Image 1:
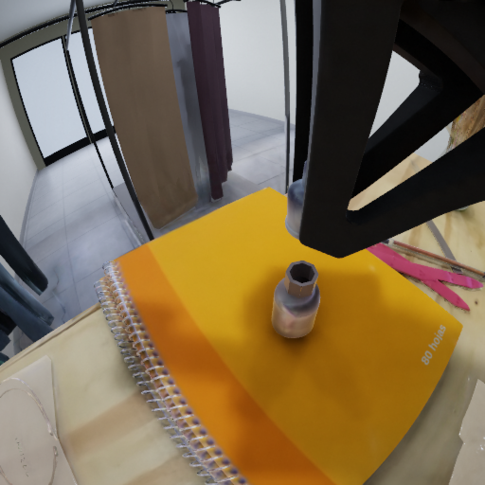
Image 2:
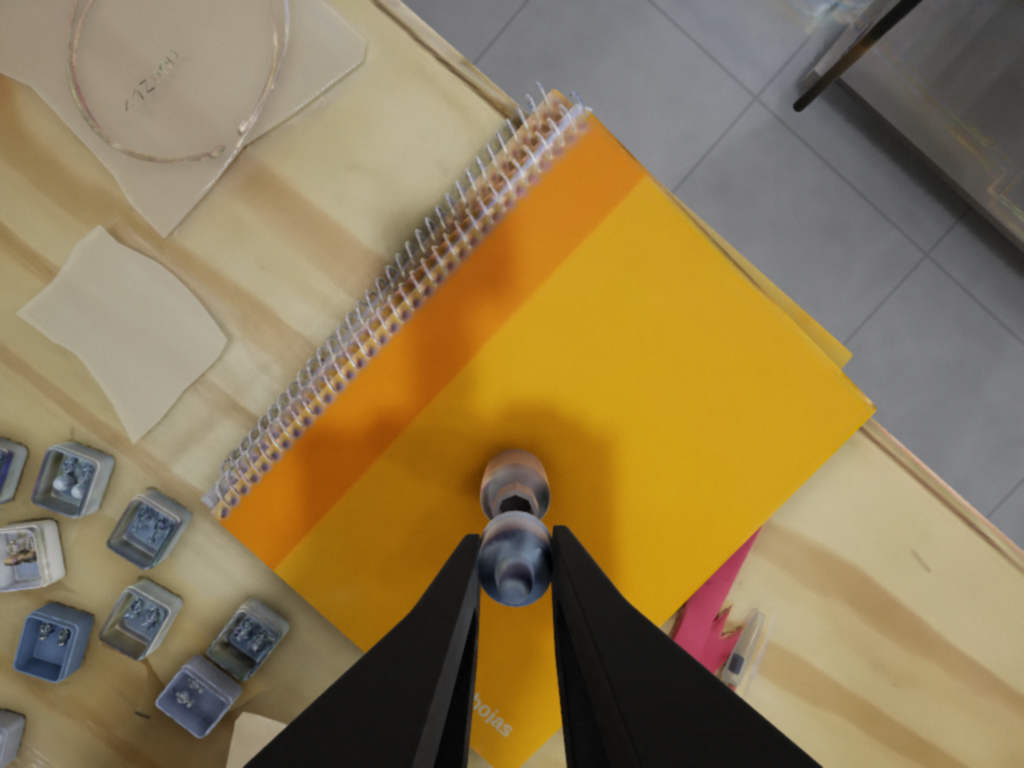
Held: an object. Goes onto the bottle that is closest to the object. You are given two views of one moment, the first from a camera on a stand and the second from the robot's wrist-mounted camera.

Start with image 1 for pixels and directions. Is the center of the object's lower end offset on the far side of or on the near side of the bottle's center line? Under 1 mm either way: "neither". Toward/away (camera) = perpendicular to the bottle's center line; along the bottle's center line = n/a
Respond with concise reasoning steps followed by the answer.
Image 1: leading end at (311, 224), bottle at (302, 272)
Image 2: leading end at (516, 547), bottle at (515, 512)
Let g be the gap along the axis, d the offset away from image 1's camera, and s the offset to the right in image 1
s ≈ 0.3 mm
In image 1 it looks 15.3 mm out along the axis: 0.63 g + 0.78 d = 15.3
In image 2 it looks 0.4 mm across the axis (right is positive): 0.99 d - 0.13 s = 0.4
Solving: g = 23.7 mm, d = 0.4 mm
So: neither
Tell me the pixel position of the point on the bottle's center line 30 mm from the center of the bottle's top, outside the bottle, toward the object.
(313, 209)
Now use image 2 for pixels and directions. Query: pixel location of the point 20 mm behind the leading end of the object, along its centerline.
(515, 585)
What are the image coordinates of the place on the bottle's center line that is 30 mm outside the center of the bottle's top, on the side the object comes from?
(514, 557)
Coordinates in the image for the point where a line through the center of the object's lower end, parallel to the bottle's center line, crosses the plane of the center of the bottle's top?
(516, 514)
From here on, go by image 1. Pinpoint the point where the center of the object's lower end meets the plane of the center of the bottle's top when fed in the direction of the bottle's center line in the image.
(303, 271)
